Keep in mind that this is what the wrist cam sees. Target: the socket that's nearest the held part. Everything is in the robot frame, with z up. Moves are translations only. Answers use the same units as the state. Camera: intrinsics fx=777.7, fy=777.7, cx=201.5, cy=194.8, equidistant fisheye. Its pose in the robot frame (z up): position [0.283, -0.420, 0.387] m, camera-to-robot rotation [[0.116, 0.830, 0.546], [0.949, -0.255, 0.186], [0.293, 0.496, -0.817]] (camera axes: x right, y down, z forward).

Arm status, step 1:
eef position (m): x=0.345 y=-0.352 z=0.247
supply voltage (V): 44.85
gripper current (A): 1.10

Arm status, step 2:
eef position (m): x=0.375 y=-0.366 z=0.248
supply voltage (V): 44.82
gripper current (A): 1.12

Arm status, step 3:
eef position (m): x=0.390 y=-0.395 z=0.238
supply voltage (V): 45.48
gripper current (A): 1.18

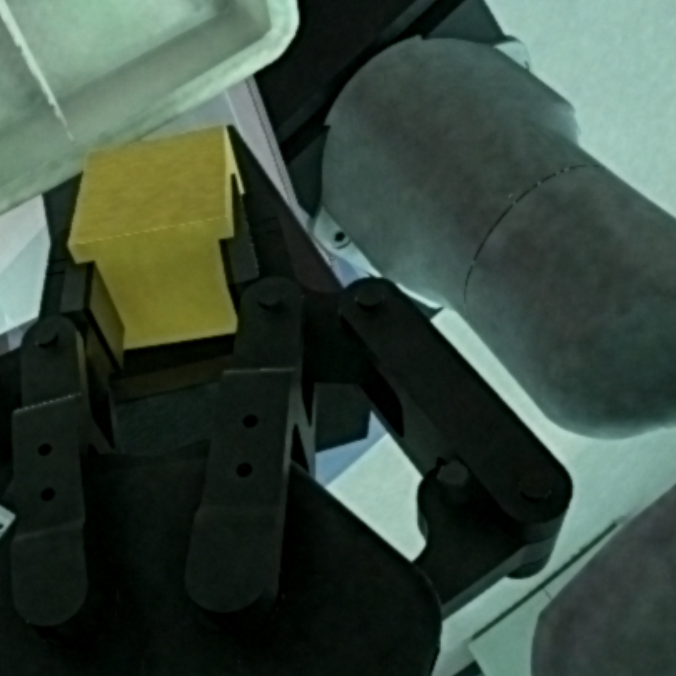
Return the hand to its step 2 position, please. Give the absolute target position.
x=0.375 y=-0.366 z=0.248

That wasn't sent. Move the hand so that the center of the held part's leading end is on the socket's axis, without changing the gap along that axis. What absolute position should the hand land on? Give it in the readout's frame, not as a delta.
x=0.390 y=-0.402 z=0.235
